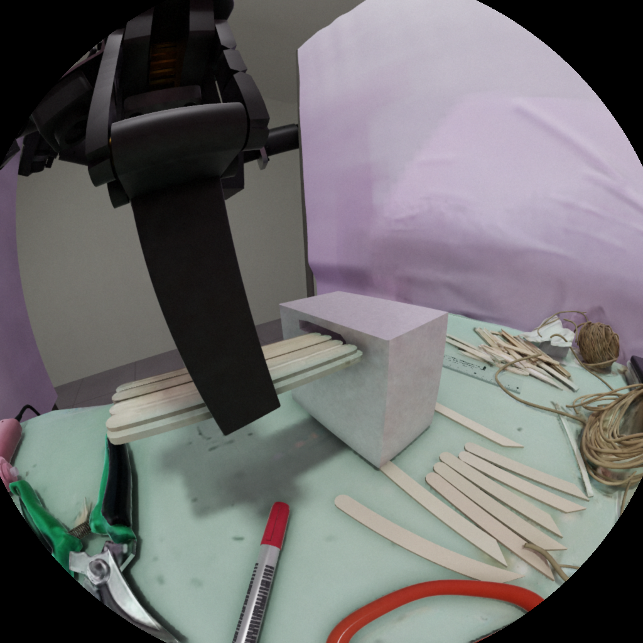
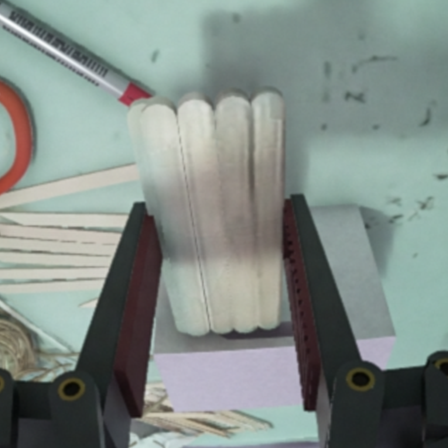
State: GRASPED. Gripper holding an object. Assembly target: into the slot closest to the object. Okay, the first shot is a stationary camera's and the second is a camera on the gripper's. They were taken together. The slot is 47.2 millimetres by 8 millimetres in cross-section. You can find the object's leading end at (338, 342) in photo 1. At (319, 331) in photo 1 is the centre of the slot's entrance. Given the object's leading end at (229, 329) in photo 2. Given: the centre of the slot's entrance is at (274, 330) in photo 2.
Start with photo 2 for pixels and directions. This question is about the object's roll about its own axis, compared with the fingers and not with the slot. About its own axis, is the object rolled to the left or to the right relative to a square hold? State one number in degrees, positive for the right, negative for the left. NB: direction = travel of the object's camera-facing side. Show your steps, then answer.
Across its leading end, its midline runs from (182, 333) to (276, 325)
Square in the fingers, that would run from (182, 331) to (276, 326)
So it's rolled about 3° to the right
=> +3
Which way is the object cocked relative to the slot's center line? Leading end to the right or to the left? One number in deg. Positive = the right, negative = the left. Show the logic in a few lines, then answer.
Leading end at (229, 329)
50 mm back along its center line: (221, 253)
If it were straight, that would be at (220, 251)
The difference has a component of 0.9 px to the right
At about 2.83 px/mm, that's 0.9 / 2.83 = 0.3 mm
Its rear end leans asin(0.3 / 50) = 0° that way
=> 0
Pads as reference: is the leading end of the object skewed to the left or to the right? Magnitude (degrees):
0 degrees
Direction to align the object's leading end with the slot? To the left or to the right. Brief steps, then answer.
Leading end at (229, 329), slot at (274, 330)
Gap along the axis ≈ 1.5 mm
Pushed straight in, it lands at (229, 331)
Its miss has a component of 44.1 px to the left
Scale that way ≈ 2.33 px/mm
Offset = 44.1 / 2.33 = 18.9 mm
=> right
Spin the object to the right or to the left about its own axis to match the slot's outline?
left
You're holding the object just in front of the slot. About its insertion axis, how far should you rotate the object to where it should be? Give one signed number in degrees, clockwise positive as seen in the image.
+2°
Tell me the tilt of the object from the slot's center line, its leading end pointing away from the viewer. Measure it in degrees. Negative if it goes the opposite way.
+1
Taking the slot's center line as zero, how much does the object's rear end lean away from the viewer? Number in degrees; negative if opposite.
-1
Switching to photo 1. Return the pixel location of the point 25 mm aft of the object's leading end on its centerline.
(297, 355)
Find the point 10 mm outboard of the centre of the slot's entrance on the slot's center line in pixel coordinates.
(305, 336)
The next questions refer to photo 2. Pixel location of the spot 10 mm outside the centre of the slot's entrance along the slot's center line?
(274, 316)
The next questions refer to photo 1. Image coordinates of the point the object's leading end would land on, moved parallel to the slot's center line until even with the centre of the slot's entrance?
(340, 341)
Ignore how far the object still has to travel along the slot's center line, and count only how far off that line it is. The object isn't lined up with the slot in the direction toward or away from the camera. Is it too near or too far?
Too near
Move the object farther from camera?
Yes
